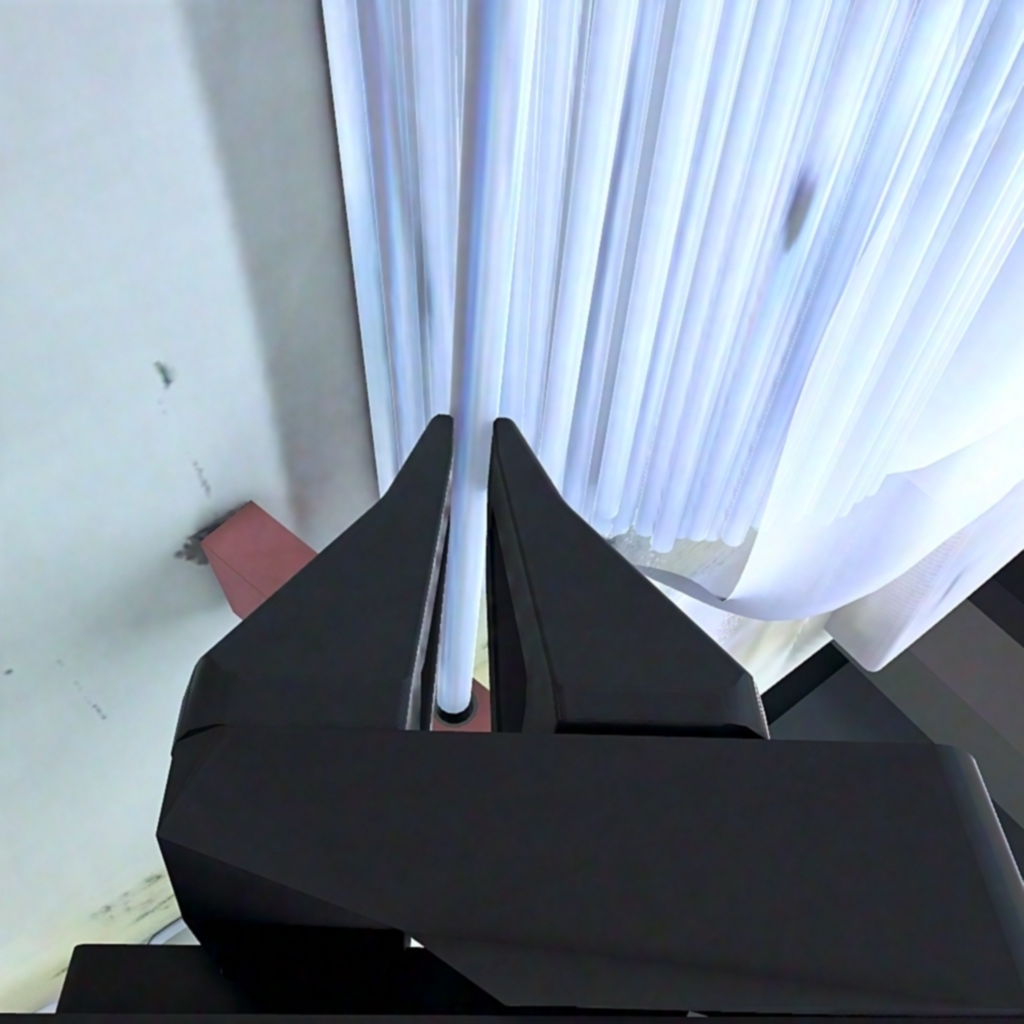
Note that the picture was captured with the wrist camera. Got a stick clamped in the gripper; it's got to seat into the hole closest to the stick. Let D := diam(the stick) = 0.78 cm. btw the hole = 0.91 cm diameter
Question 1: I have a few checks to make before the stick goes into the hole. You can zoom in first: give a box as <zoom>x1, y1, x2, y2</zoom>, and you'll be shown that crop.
<zoom>380, 640, 500, 760</zoom>
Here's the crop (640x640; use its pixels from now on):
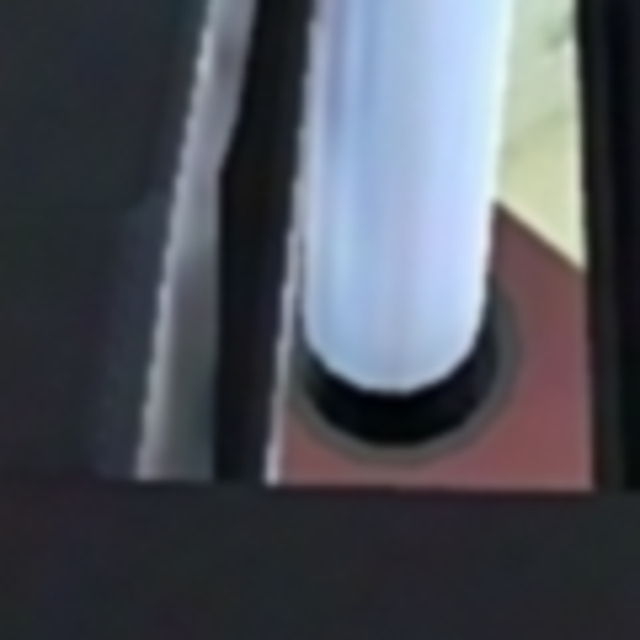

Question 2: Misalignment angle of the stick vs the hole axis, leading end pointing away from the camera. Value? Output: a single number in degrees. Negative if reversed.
-4.7

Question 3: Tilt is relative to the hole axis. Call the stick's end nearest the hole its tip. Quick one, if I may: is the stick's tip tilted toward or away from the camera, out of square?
Toward

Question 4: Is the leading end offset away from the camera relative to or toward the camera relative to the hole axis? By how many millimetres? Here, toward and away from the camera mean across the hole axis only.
0.2 mm away

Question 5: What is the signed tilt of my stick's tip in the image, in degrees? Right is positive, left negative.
-4.8°

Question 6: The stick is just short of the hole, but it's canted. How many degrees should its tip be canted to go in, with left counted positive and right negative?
-4.8°
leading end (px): (391, 315)
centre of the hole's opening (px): (398, 350)
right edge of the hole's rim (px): (501, 338)
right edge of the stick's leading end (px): (480, 309)
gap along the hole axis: 3.4 mm
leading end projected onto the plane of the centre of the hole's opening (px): (394, 346)
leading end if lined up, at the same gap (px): (395, 319)
